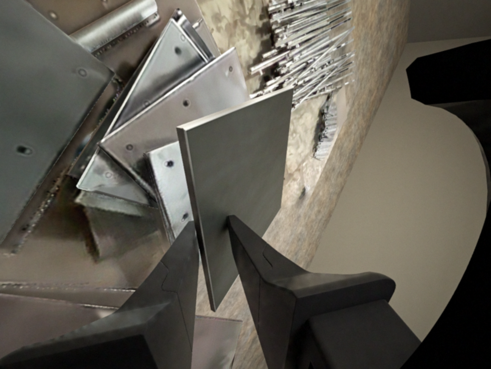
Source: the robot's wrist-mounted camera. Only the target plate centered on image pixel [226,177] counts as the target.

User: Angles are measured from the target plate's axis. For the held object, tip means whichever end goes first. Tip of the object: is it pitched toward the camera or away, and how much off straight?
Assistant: Toward, 11°

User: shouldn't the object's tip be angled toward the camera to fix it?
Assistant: no

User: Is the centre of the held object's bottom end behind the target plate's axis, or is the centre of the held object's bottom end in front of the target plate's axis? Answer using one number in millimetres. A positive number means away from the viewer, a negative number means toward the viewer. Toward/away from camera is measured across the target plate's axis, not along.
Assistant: -15.8

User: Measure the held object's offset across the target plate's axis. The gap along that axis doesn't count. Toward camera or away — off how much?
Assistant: 15.8 mm toward the camera.

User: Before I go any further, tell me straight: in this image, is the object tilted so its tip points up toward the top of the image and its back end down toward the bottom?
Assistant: No

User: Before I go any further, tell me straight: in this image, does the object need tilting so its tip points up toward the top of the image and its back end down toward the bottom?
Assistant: Yes
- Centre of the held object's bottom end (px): (253, 188)
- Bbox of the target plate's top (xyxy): [144, 109, 266, 255]
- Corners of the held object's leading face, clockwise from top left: (174, 126), (289, 85), (277, 207), (210, 310)
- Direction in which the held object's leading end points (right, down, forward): [-0.88, -0.25, 0.41]
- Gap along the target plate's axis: 42.6 mm
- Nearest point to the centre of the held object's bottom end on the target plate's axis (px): (263, 192)
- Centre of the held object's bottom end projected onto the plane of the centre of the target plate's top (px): (214, 173)
